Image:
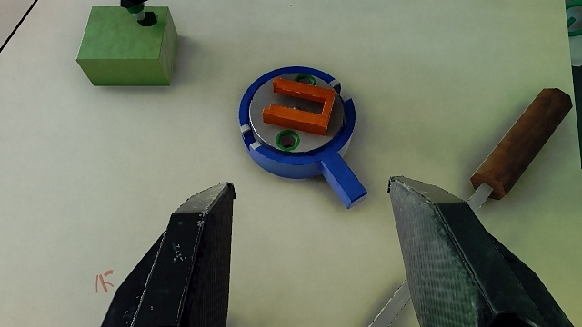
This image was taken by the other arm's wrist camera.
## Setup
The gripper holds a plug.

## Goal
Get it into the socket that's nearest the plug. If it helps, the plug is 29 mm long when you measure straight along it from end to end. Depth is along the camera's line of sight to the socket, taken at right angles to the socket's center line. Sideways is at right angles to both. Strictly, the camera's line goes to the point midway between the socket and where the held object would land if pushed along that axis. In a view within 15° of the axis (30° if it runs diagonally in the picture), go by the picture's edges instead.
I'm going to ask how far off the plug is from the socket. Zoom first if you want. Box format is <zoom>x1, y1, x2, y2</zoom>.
<zoom>110, 0, 210, 100</zoom>
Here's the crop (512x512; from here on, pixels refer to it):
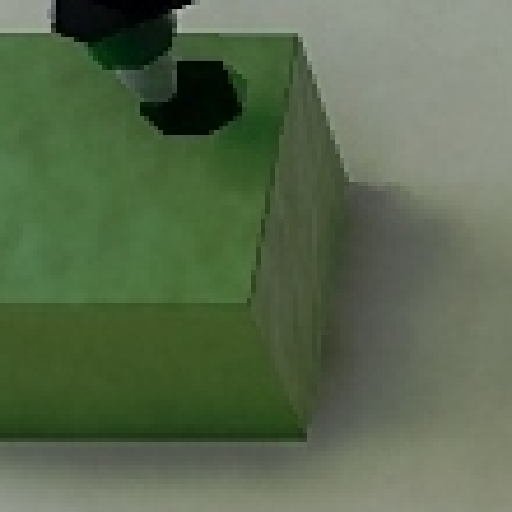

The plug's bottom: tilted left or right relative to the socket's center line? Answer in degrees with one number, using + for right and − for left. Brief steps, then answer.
Bottom at (158, 91)
10 mm back along its center line: (128, 30)
If it were straight, that would be at (132, 29)
The difference has a component of 3.7 px left
At about 8.38 px/mm, that's 3.7 / 8.38 = 0.4 mm
Its back end leans asin(0.4 / 10) = 2° that way, so its bottom points right
Final answer: 2

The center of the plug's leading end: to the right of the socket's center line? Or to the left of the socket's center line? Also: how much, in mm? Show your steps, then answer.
Bottom at (158, 91), socket at (193, 97)
Gap along the axis ≈ 3.0 mm
Pushed straight in, it lands at (166, 109)
Its miss has a component of 30.1 px left
Scale that way ≈ 7.97 px/mm
Offset = 30.1 / 7.97 = 3.8 mm
Final answer: Left, 3.8 mm
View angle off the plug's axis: 49 deg
